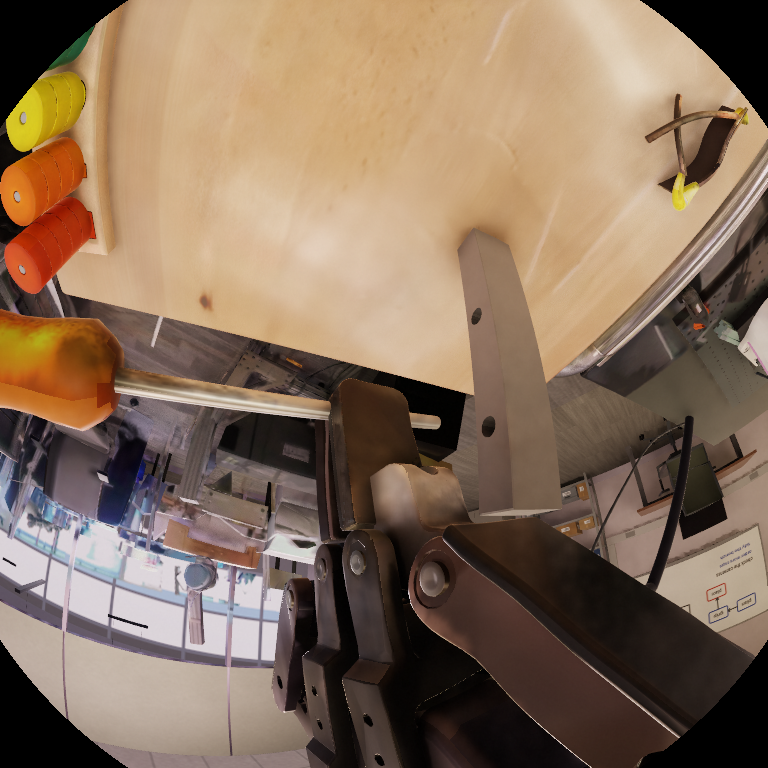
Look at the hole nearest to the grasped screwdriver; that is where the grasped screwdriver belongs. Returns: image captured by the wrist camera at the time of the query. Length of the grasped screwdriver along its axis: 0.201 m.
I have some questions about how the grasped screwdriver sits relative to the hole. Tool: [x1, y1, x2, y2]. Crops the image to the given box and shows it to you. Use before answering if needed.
[410, 340, 570, 500]
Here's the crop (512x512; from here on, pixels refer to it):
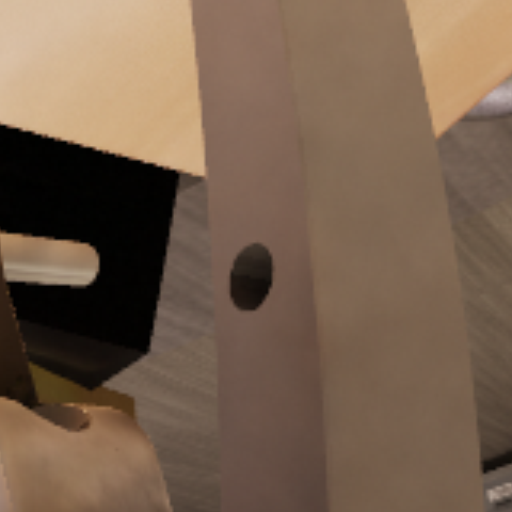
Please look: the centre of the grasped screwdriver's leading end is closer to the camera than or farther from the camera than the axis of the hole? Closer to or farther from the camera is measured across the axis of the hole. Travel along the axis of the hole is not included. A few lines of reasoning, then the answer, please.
Leading end at (86, 265), hole at (250, 277)
Gap along the axis ≈ 22.3 mm
Pushed straight in, it lands at (255, 296)
Its miss has a component of 8.8 px closer to the camera
Scale that way ≈ 5.16 px/mm
Offset = 8.8 / 5.16 = 1.7 mm
Final answer: closer
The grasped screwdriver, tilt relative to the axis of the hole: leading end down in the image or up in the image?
up
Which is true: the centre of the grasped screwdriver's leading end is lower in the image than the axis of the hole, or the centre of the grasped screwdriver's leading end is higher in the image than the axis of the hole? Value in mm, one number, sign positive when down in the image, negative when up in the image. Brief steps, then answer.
Leading end at (86, 265), hole at (250, 277)
Gap along the axis ≈ 22.3 mm
Pushed straight in, it lands at (255, 296)
Its miss has a component of 18.4 px down in the image
Scale that way ≈ 8.79 px/mm
Offset = 18.4 / 8.79 = 2.1 mm
Final answer: 2.1
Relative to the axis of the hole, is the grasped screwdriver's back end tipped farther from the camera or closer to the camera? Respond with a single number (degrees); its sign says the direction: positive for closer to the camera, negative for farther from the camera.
18
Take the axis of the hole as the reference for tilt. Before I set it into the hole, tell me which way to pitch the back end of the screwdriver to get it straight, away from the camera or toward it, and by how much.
Away from the camera by 18°
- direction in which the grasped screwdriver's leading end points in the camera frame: [0.81, 0.15, 0.57]
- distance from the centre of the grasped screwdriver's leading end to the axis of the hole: 2.7 mm
